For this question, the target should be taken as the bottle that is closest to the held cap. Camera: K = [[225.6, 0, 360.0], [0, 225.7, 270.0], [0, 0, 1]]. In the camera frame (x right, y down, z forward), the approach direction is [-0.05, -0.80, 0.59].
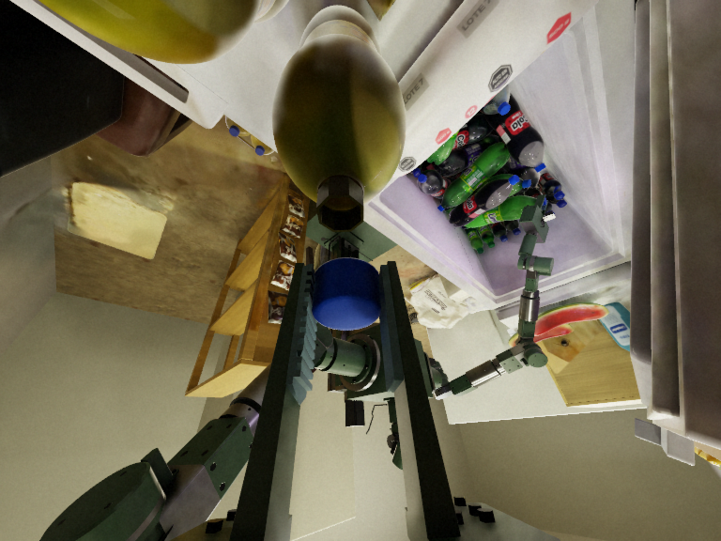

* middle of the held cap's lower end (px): [346, 281]
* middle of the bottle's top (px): [340, 215]
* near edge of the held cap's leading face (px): [347, 257]
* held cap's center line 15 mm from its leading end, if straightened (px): [347, 310]
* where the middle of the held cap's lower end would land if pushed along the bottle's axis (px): [345, 233]
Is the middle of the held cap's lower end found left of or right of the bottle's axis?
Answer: right
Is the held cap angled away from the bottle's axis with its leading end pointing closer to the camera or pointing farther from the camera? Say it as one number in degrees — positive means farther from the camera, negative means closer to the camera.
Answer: 6
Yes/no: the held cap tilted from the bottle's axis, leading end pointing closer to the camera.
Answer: no
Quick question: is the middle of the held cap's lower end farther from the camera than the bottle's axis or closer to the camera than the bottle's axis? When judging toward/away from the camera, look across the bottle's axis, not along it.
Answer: farther
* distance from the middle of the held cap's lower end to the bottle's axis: 13.5 mm
